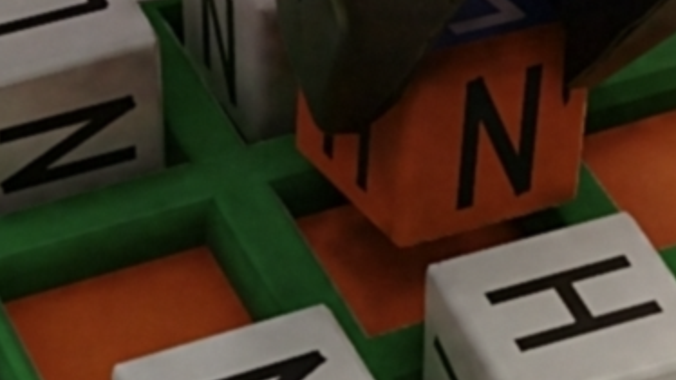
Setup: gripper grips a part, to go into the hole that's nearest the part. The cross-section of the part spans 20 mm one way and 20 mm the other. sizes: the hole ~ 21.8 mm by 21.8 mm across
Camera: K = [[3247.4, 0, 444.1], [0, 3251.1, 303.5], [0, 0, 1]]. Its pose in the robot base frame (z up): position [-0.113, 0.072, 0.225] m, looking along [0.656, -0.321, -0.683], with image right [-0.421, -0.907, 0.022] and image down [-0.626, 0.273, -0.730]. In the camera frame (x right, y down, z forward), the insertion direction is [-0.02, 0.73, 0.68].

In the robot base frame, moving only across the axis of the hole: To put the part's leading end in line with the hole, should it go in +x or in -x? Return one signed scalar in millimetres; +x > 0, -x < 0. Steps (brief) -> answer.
Move right ≈ -0.4 mm, along [-0.43, -0.90, 0.00]
Move away from the camera ≈ 0.2 mm, along [0.90, -0.43, 0.00]
x: -0.4 × -0.43 + 0.2 × 0.9 = 0.4 mm
Answer: 0.4
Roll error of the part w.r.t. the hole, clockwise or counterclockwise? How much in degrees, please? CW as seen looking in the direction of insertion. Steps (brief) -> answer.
Across its leading end, its midline runs from [342, 202] to [524, 154]
Matched to the hole, that would run from [337, 196] to [529, 160]
So it's rolled about 6° counterclockwise
Answer: Counterclockwise, 6°
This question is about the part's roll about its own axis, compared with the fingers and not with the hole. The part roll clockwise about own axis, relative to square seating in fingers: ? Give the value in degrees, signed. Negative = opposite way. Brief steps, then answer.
Across its leading end, its midline runs from [342, 202] to [524, 154]
Square in the fingers, that would run from [332, 190] to [534, 166]
So it's rolled about 13° counterclockwise
Answer: -13
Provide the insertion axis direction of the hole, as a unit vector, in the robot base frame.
[0.00, 0.00, -1.00]
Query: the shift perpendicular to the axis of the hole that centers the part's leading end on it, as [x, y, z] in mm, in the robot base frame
[0.4, 0.3, 0.0]
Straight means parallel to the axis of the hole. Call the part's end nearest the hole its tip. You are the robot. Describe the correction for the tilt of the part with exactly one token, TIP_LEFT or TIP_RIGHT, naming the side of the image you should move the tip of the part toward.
TIP_RIGHT
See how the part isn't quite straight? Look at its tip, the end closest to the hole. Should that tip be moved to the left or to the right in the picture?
Right
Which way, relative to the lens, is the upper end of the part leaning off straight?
Away from the lens
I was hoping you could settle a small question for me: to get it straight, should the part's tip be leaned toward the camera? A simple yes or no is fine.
No
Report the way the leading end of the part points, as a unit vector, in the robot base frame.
[-0.12, 0.11, -0.99]
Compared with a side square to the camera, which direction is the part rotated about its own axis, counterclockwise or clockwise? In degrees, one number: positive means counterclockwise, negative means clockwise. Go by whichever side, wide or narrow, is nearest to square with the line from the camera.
34
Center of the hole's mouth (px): [429, 223]
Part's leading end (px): [434, 178]
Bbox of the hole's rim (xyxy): [268, 119, 594, 335]
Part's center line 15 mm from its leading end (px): [445, 38]
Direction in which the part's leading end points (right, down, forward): [-0.07, 0.83, 0.56]
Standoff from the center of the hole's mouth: 5.9 mm
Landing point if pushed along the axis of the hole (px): [433, 225]
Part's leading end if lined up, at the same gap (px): [430, 176]
